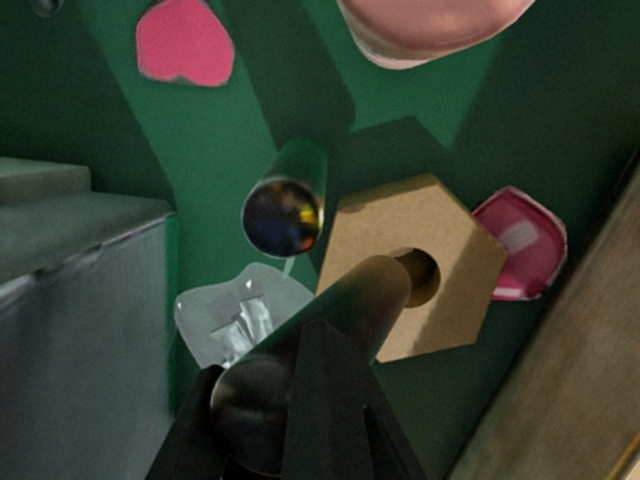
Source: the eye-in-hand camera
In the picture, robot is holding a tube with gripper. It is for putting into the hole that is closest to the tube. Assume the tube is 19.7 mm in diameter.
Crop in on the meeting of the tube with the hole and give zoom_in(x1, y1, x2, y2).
zoom_in(220, 160, 490, 430)
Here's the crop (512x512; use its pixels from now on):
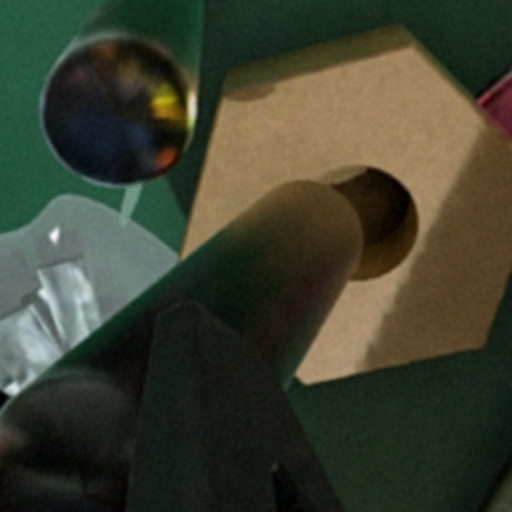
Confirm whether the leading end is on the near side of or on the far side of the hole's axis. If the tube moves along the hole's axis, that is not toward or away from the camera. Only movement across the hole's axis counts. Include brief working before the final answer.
Leading end at (305, 236), hole at (355, 224)
Gap along the axis ≈ 26.8 mm
Pushed straight in, it lands at (304, 187)
Its miss has a component of 40.9 px to the near side
Scale that way ≈ 4.89 px/mm
Offset = 40.9 / 4.89 = 8.4 mm
Final answer: near side
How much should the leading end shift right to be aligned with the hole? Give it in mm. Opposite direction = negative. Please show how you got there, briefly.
Leading end at (305, 236), hole at (355, 224)
Gap along the axis ≈ 26.8 mm
Pushed straight in, it lands at (304, 187)
Its miss has a component of 47.8 px left
Scale that way ≈ 5.21 px/mm
Offset = 47.8 / 5.21 = 9.2 mm
Final answer: +9.2
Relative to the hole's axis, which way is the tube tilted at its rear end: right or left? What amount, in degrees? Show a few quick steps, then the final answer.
Leading end at (305, 236)
50 mm back along its center line: (230, 323)
If it were straight, that would be at (307, 381)
The difference has a component of 71.6 px left
At about 8.05 px/mm, that's 71.6 / 8.05 = 8.9 mm
Its rear end leans asin(8.9 / 50) = 10° that way, so its leading end points right
Final answer: 10° left
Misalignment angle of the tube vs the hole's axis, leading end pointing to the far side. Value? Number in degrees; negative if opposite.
+9
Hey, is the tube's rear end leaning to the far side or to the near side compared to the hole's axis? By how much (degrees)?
9° to the near side
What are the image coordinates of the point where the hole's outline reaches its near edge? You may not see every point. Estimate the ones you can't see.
(351, 165)
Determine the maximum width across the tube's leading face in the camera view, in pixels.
118
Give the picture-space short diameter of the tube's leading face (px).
111
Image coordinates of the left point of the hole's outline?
(293, 228)
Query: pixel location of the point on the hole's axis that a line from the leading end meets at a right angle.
(363, 278)
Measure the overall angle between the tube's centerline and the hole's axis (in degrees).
14
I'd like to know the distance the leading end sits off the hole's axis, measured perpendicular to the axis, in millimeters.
12.4
